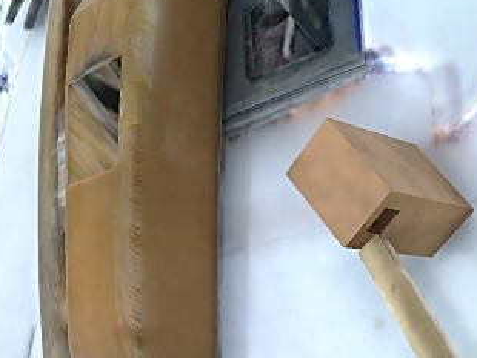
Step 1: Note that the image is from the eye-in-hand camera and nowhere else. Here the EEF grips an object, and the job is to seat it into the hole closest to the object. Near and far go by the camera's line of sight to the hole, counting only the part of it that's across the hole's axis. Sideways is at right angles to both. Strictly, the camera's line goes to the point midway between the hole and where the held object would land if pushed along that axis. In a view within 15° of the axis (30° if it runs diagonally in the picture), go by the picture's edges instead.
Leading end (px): [372, 245]
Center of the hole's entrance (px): [382, 221]
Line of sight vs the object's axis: 54 deg
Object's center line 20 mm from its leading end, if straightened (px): [410, 293]
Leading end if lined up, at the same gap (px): [389, 229]

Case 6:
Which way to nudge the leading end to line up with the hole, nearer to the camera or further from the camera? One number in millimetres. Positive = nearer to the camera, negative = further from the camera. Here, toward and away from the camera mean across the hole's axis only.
+1.4

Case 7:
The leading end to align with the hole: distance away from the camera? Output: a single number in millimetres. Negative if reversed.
-1.4

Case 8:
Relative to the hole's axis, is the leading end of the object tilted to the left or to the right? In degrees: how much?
6 deg right

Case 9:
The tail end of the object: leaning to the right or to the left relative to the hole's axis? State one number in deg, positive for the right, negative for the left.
-6

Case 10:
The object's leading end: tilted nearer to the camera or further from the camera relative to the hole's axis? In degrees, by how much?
8 deg further
